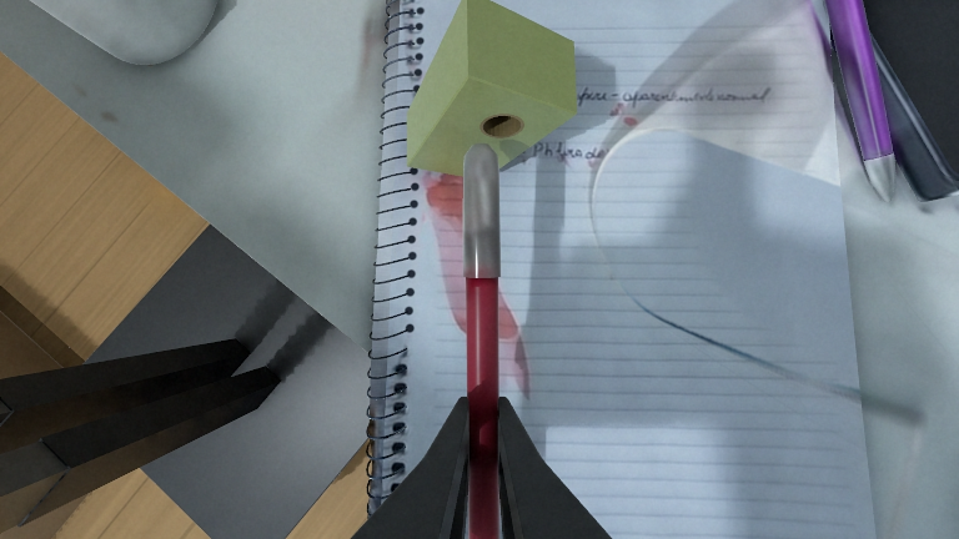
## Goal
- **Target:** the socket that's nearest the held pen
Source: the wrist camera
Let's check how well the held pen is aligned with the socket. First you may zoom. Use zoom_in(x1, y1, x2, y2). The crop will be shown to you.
zoom_in(340, 40, 560, 260)
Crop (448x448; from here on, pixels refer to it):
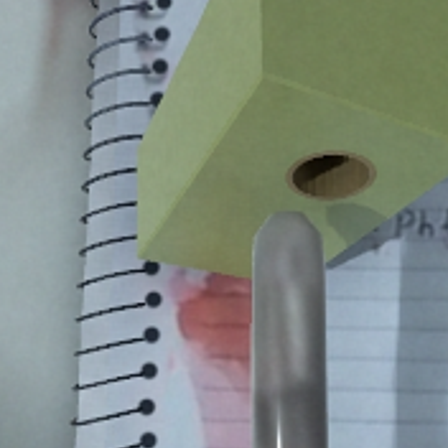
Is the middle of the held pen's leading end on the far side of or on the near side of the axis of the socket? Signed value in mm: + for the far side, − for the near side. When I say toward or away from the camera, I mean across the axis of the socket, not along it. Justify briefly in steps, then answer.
Leading end at (288, 213), socket at (330, 177)
Gap along the axis ≈ 7.6 mm
Pushed straight in, it lands at (287, 165)
Its miss has a component of 14.0 px to the near side
Scale that way ≈ 3.58 px/mm
Offset = 14.0 / 3.58 = 3.9 mm
Answer: -3.9
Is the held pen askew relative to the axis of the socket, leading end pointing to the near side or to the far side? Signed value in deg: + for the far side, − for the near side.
-8
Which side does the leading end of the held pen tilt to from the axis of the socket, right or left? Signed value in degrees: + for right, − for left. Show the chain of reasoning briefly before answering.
Leading end at (288, 213)
30 mm back along its center line: (289, 413)
If it were straight, that would be at (291, 410)
The difference has a component of 2.5 px left
At about 6.66 px/mm, that's 2.5 / 6.66 = 0.4 mm
Its tail end leans asin(0.4 / 30) = 1° that way, so its leading end points right
Answer: 1
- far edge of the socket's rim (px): (330, 197)
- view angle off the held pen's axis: 71 degrees
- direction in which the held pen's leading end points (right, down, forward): [-0.01, -1.00, -0.06]
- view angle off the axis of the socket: 61 degrees
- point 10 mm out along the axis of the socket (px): (332, 238)
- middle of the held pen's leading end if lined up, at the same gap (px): (331, 224)
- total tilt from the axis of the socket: 8 degrees
